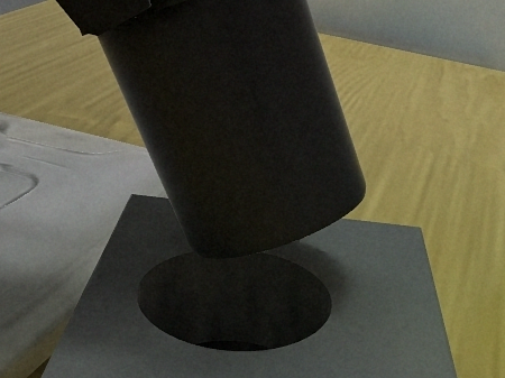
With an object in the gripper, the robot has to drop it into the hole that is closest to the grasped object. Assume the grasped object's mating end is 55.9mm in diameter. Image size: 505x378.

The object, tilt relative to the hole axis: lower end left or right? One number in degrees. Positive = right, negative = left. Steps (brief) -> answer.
Lower end at (280, 220)
50 mm back along its center line: (217, 54)
If it were straight, that would be at (296, 52)
The difference has a component of 79.6 px left
At about 3.76 px/mm, that's 79.6 / 3.76 = 21.2 mm
Its back end leans asin(21.2 / 50) = 25° that way, so its lower end points right
Answer: 25

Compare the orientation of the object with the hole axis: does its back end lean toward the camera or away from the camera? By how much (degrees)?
Away, 10°

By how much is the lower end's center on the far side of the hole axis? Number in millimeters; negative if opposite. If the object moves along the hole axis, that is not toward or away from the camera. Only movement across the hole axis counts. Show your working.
Lower end at (280, 220), hole at (237, 295)
Gap along the axis ≈ 19.1 mm
Pushed straight in, it lands at (275, 274)
Its miss has a component of 23.9 px away from the camera
Scale that way ≈ 1.68 px/mm
Offset = 23.9 / 1.68 = 14.2 mm
Answer: 14.2
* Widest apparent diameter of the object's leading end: 183 px
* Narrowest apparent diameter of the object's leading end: 50 px
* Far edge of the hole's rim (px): (242, 249)
